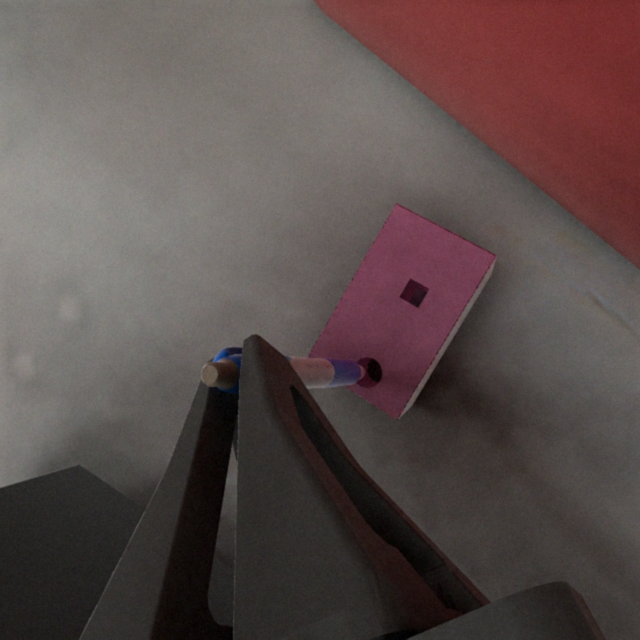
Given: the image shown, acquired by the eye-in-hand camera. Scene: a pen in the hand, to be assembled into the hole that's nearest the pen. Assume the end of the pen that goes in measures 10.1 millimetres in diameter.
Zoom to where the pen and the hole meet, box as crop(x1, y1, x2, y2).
crop(320, 340, 420, 440)
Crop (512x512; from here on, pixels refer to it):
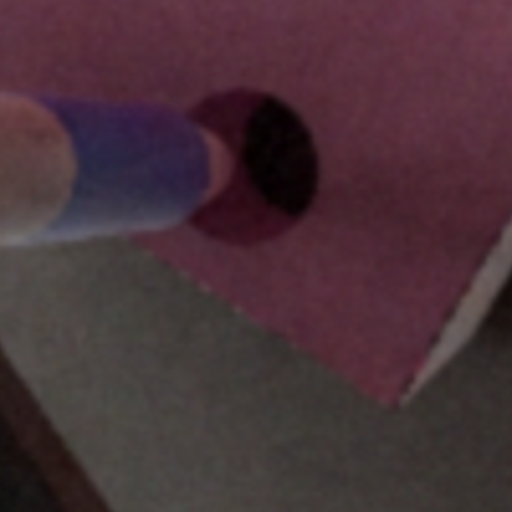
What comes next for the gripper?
Swing the pen's rear end 3 degrees down in the image, pivoting on its leading end. Move the pen 2.2 mm right. Then guide it straight in.
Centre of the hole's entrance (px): (241, 167)
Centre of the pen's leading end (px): (210, 165)
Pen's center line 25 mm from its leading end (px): (138, 165)
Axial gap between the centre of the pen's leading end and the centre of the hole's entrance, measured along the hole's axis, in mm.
Can't tell exactly from nearly end-on: roughly 0 to 10 mm. A side view would help.
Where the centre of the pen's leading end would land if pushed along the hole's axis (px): (217, 163)
